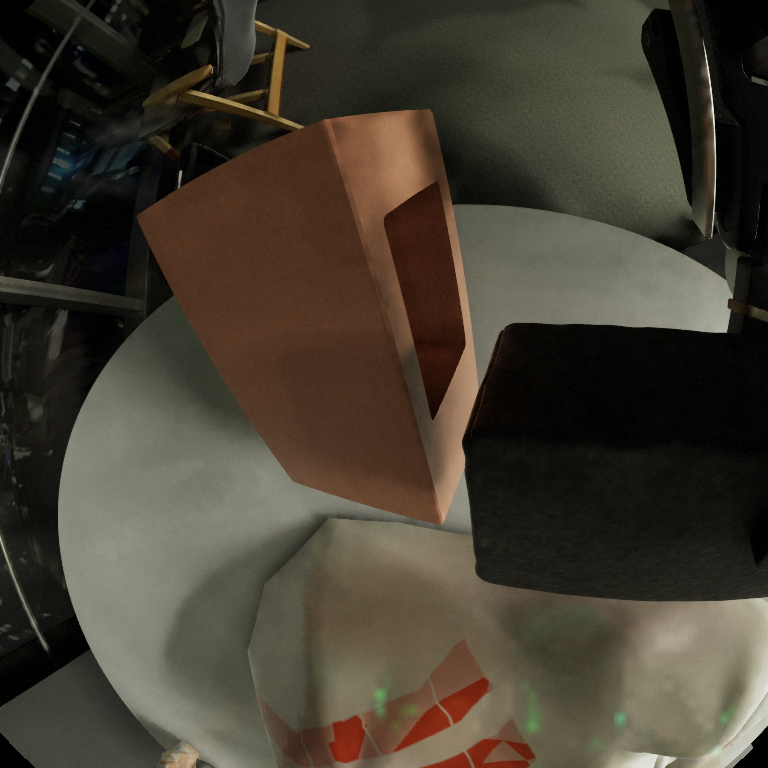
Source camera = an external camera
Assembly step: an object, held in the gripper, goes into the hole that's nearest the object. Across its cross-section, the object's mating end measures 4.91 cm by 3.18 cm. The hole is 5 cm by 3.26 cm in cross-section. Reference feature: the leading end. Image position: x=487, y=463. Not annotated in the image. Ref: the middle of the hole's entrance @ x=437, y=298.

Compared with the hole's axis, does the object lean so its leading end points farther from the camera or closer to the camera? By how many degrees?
0 degrees

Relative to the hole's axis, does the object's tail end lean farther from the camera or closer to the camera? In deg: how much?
0 degrees

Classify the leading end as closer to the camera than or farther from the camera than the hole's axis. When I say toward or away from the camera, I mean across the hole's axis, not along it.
Closer

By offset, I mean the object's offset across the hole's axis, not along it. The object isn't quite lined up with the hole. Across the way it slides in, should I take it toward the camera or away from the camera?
away

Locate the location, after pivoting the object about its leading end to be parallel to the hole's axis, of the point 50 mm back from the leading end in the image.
x=717, y=492

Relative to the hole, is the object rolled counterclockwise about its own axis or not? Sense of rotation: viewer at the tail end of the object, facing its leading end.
No

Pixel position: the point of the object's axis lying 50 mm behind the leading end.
x=719, y=480

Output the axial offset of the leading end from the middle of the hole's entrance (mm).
16.6 mm

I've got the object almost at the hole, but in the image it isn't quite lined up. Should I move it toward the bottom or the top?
top

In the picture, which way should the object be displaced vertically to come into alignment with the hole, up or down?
Up

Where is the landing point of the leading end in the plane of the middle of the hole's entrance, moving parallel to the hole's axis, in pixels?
x=413, y=450

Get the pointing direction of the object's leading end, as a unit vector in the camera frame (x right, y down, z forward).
[-0.88, -0.05, 0.47]

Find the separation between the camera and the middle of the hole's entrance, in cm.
8.4 cm
